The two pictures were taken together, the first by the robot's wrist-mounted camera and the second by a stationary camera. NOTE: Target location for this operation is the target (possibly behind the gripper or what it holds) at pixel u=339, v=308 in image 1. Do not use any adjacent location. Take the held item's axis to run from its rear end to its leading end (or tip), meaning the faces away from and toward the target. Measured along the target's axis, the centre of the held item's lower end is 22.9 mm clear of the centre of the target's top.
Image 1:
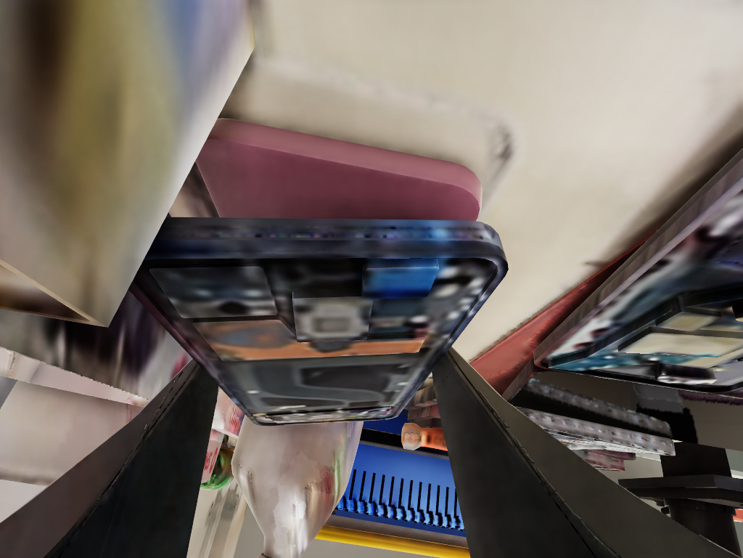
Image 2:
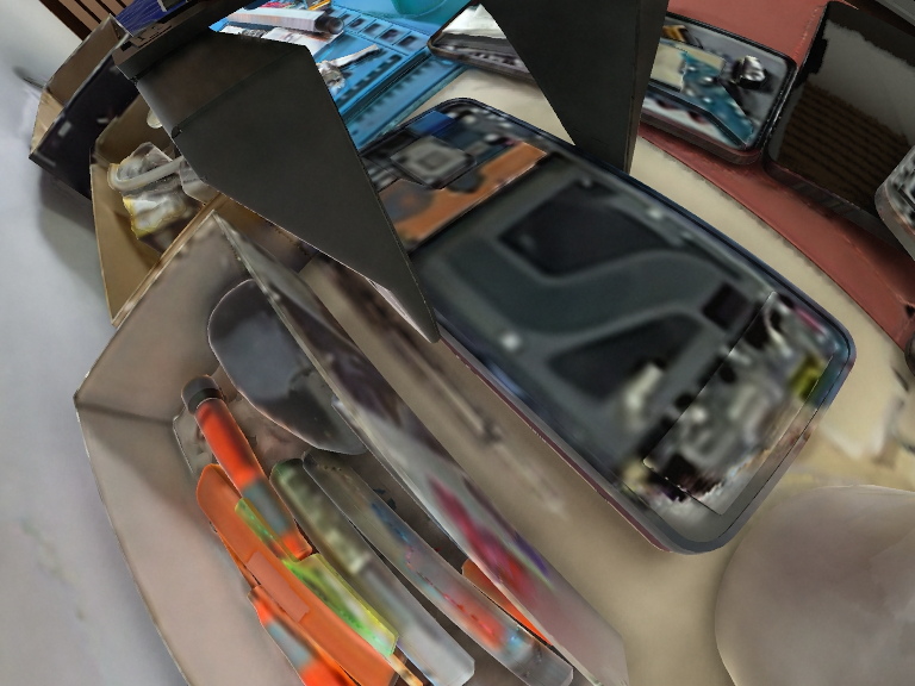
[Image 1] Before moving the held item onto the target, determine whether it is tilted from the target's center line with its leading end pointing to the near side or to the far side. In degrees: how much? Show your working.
If it were straight, the held item would be seen about 75° from end-on
It's seen about 71° from end-on
Its rear end leans 75 - 71 = 4° to the near side, so its leading end points to the far side
So: far side, 4°

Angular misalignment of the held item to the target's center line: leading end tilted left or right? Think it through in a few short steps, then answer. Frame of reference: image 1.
Leading end at (326, 359)
10 mm back along its center line: (327, 387)
If it were straight, that would be at (320, 387)
The difference has a component of 6.6 px right
At about 2.85 px/mm, that's 6.6 / 2.85 = 2.3 mm
Its rear end leans asin(2.3 / 10) = 13° that way, so its leading end points left
So: left

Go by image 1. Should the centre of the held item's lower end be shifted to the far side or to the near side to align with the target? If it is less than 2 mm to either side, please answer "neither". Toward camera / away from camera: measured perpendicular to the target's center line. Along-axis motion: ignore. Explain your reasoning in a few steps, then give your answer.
Image 1: leading end at (326, 359), target at (339, 308)
Image 2: leading end at (551, 261), target at (571, 304)
Let g be the gap along the axis, d the offset away from image 1's camera, and s the offset to the right in image 1
s ≈ -0.3 mm
In image 1 it looks 19.2 mm out along the axis: 0.92 g + 0.38 d = 19.2
In image 2 it looks 12.5 mm out along the axis: 0.38 g - 0.75 d + 0.55 s = 12.5
Solving: g = 23.0 mm, d = -5.2 mm
So: far side

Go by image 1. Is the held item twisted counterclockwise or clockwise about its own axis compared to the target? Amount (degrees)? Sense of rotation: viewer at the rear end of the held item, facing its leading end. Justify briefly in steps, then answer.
Across its leading end, its midline runs from (221, 364) to (425, 355)
Matched to the target, that would run from (221, 364) to (425, 355)
So it's rolled about 0°
So: 0°
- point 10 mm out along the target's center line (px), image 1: (334, 331)
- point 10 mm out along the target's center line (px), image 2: (569, 291)
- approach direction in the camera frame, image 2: [0.29, 0.30, 0.91]
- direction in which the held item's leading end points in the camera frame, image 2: [0.15, 0.50, 0.85]
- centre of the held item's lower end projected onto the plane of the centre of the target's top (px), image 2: (558, 294)
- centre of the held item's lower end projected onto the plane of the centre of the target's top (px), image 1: (339, 302)
